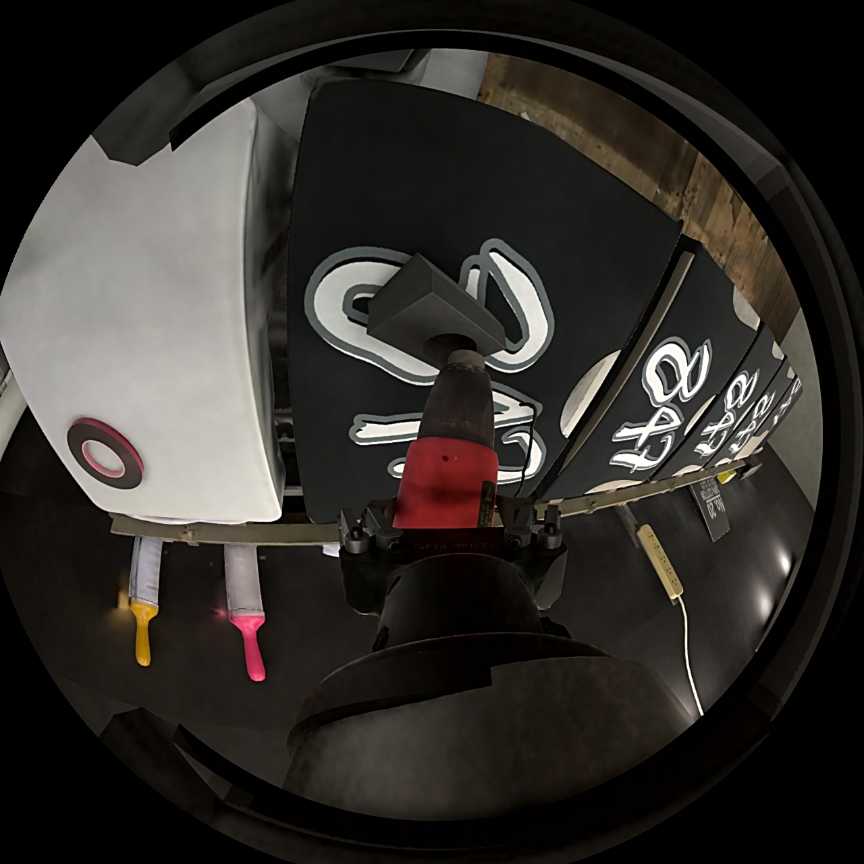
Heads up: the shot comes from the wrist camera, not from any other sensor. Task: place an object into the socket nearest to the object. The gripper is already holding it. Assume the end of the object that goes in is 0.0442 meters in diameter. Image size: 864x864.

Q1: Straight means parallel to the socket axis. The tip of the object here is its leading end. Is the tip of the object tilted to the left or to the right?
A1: The tip is tilted to the right.

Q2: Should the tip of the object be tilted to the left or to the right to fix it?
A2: The tip should be tilted to the left.

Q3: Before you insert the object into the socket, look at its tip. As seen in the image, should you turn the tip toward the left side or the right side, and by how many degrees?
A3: The left side, 10 degrees

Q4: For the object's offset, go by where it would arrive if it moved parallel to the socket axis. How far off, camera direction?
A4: 11.0 mm too far from the camera.

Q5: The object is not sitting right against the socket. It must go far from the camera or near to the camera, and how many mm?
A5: Near to the camera, by 11.0 mm.

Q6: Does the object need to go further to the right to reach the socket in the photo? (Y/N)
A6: N
